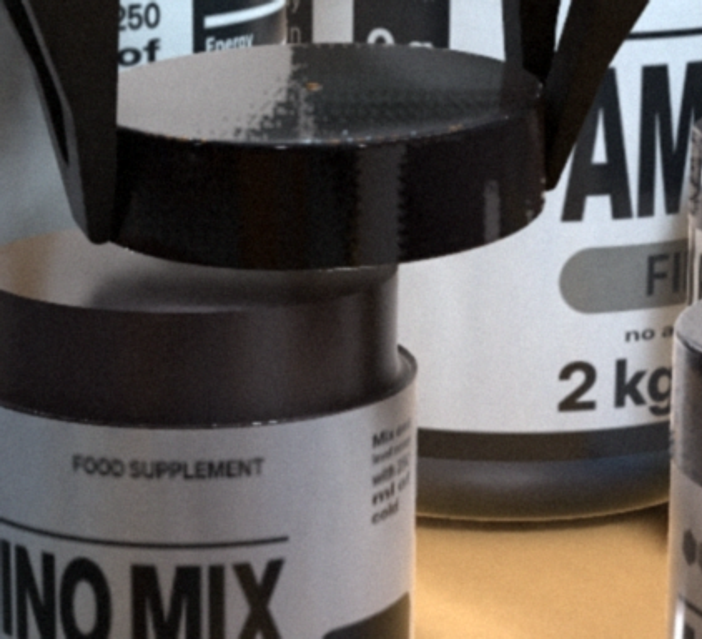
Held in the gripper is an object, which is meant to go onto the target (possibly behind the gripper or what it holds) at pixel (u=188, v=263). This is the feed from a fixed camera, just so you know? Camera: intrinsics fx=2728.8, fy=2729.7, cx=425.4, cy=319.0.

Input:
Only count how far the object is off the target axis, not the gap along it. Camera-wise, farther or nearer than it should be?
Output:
Farther
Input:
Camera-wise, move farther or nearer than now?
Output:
Nearer
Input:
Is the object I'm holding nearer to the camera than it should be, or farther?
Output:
It's farther than it should be.
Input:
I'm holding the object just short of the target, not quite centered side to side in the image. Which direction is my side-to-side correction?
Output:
Leftward.
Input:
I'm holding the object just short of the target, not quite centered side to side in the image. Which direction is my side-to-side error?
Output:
Rightward.
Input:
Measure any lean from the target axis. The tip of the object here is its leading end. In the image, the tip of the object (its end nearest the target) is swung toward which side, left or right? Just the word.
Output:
right
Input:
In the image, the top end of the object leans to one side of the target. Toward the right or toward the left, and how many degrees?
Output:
Toward the left, 2°
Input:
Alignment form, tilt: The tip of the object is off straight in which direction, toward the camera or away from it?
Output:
The tip is off straight by 4° away from the camera.
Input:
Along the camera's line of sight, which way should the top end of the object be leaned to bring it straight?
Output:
Away from the camera
